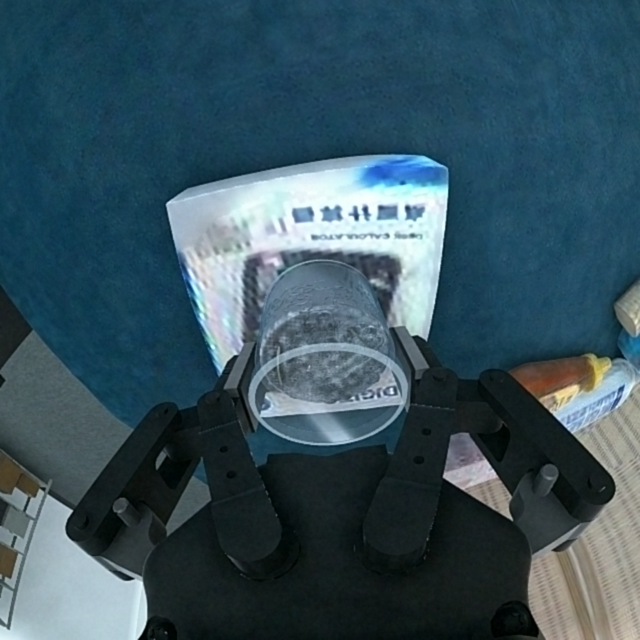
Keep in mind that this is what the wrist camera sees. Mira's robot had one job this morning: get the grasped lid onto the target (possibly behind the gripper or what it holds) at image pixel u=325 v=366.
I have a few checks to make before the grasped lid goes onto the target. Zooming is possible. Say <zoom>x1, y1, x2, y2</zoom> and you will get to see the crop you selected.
<zoom>190, 240, 480, 530</zoom>
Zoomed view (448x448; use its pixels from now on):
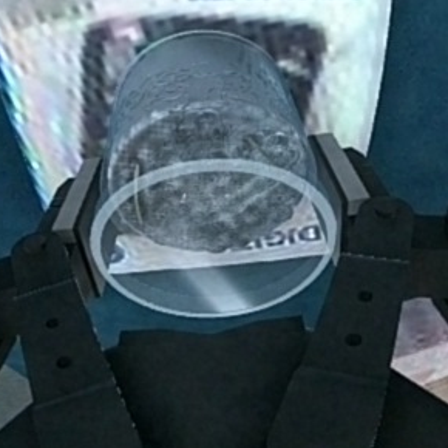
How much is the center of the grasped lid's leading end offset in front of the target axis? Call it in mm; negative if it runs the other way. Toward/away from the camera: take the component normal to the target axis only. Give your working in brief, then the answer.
Leading end at x=213, y=232, target at x=209, y=194
Gap along the axis ≈ 11.4 mm
Pushed straight on, it lands at x=210, y=201
Its miss has a component of 6.6 px away from the viewer
Scale that way ≈ 2.7 px/mm
Offset = 6.6 / 2.7 = 2.4 mm
Answer: -2.4
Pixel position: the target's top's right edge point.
x=318, y=183
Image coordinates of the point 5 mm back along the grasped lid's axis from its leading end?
x=214, y=248
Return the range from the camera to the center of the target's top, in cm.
12.8 cm
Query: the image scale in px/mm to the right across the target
3.8
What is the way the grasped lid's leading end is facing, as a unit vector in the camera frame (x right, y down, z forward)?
[-0.03, -0.59, 0.80]
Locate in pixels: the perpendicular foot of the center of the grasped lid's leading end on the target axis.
x=212, y=226
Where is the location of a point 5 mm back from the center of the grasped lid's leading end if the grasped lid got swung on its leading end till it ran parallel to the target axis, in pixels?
x=214, y=248
